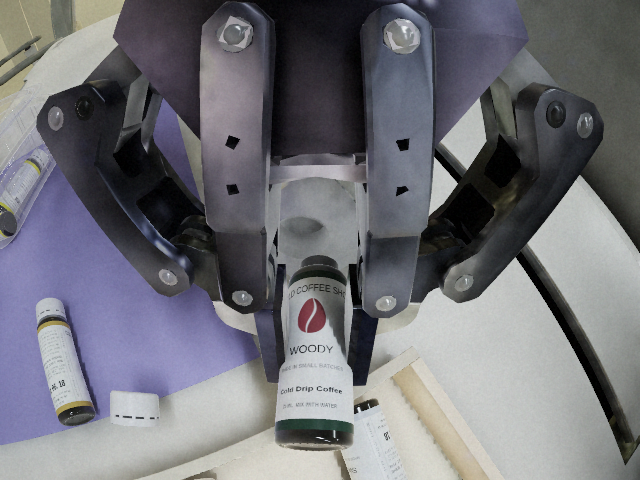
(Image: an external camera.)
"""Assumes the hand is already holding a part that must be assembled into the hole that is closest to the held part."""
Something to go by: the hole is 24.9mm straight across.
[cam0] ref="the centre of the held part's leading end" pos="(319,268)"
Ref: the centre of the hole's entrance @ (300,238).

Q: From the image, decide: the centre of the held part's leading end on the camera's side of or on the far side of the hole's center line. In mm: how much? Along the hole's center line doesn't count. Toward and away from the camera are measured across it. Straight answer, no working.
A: Far side, 4 mm

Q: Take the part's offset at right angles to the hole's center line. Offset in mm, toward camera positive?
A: -4 mm

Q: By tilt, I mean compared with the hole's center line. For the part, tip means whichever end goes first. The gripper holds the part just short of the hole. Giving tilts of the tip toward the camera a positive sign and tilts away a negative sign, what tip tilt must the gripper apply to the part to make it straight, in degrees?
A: -3°

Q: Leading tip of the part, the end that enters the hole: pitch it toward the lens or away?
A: Away

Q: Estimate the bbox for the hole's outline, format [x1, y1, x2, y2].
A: [272, 215, 329, 258]

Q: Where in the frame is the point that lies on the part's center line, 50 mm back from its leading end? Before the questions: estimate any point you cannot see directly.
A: (315,387)

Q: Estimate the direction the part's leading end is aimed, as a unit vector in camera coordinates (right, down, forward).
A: [0.02, -0.70, 0.71]

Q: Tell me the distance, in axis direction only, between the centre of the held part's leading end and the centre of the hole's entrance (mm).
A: 13 mm

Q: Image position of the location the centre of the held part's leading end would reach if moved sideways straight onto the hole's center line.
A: (298,260)

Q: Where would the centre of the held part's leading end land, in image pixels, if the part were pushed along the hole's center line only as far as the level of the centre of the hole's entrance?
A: (319,246)

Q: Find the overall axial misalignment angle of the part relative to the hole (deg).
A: 3 degrees
